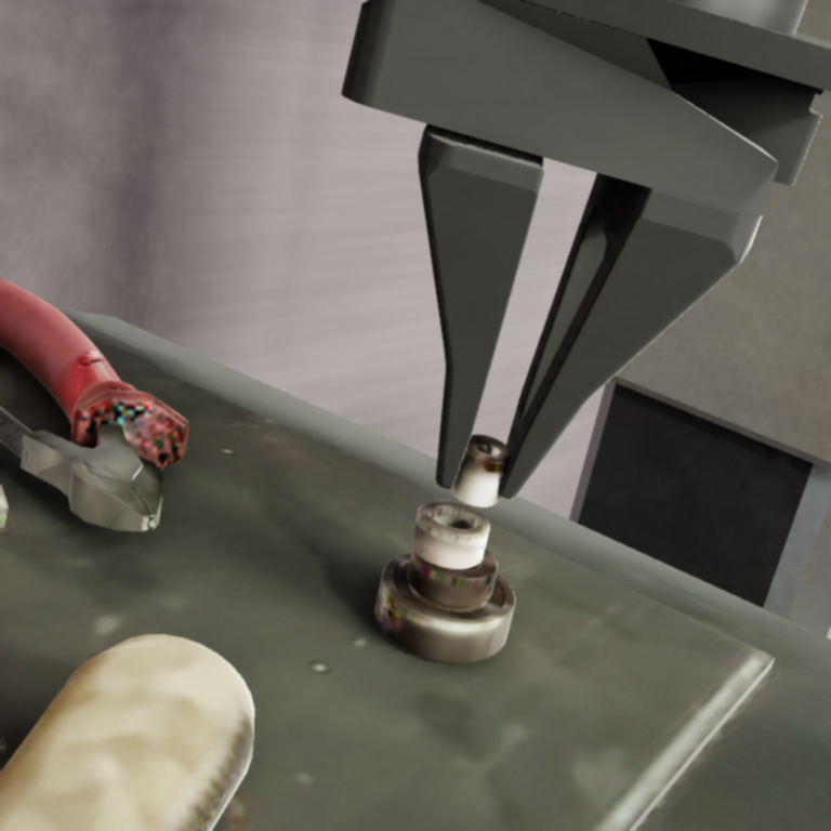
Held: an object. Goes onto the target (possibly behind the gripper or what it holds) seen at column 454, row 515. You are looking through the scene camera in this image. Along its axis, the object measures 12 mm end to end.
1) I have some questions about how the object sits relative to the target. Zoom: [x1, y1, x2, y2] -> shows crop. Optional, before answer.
[350, 420, 540, 610]
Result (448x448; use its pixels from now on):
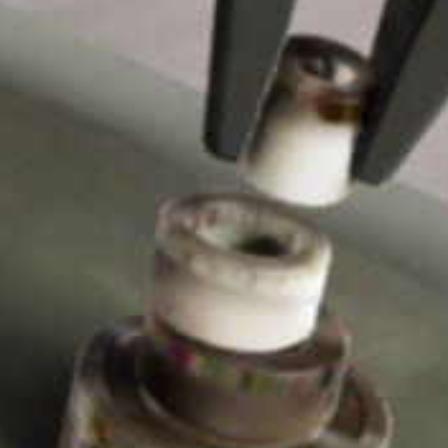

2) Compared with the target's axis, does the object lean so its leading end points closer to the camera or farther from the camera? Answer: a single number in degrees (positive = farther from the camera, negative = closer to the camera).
6

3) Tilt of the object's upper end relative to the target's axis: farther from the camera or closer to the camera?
closer

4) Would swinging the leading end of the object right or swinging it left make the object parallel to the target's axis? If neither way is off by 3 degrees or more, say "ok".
right

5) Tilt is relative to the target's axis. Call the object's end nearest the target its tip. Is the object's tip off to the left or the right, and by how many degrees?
The left, 5°

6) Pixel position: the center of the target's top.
[247, 225]

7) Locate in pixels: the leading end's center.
[289, 175]

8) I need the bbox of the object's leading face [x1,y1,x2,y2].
[228, 139, 349, 212]

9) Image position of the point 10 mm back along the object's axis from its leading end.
[321, 81]

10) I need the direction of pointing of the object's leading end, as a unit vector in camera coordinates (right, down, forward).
[-0.26, 0.85, 0.45]

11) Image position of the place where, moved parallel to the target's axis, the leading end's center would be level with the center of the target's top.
[274, 238]

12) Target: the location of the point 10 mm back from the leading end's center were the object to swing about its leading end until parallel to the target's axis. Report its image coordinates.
[312, 74]
